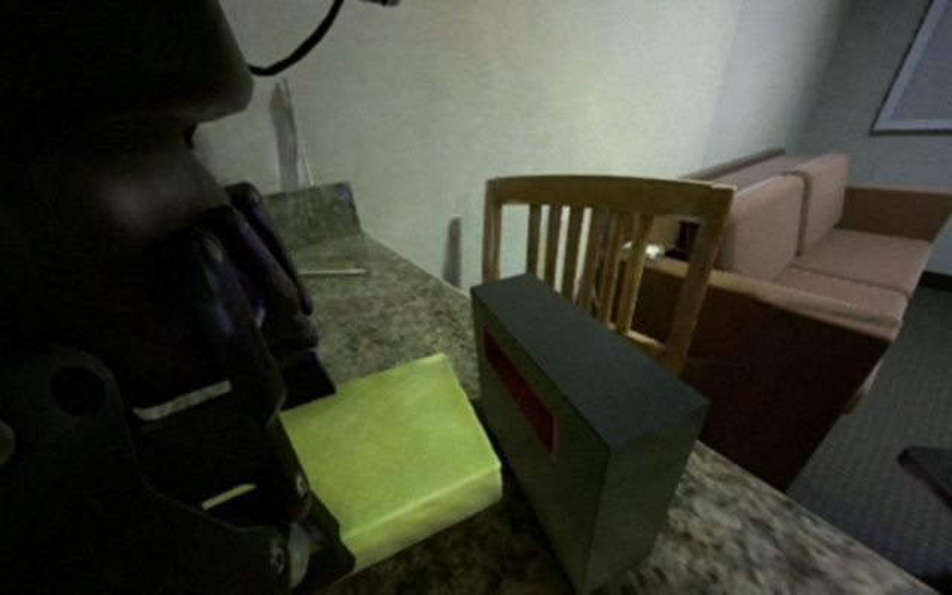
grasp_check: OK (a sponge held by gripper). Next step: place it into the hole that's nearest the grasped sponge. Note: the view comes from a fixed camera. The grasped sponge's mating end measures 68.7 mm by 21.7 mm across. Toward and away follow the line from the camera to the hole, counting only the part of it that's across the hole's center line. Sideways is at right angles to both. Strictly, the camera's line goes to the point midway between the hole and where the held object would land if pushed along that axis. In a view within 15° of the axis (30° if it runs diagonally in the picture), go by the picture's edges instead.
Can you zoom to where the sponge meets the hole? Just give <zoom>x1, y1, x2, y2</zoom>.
<zoom>190, 115, 670, 595</zoom>
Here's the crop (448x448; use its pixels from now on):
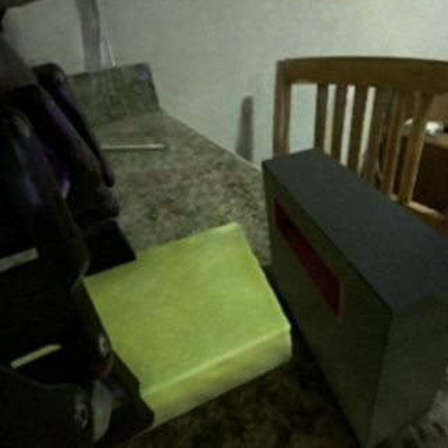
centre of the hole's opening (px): (300, 248)
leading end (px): (261, 278)
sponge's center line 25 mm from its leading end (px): (209, 298)
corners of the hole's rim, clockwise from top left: (273, 195), (340, 282), (338, 319), (276, 226)
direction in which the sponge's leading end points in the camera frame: [0.92, -0.25, 0.29]
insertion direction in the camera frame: [0.93, -0.24, 0.28]
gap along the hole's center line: 2.6 cm
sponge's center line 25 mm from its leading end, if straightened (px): (209, 297)
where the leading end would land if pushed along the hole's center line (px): (309, 260)

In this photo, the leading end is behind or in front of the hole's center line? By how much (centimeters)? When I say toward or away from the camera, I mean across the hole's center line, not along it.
Hard to tell from this view: probably between 1.3 cm in front and 0.3 cm in front. I'd look again from closer, or from another side.

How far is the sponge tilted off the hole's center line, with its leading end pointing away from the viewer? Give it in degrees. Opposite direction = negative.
0

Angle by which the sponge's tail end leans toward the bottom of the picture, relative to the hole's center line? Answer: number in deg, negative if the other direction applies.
1

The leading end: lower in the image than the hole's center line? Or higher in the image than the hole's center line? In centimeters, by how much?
0.7 cm lower

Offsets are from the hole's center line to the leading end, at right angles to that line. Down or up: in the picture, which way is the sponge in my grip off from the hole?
down
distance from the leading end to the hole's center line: 1.0 cm
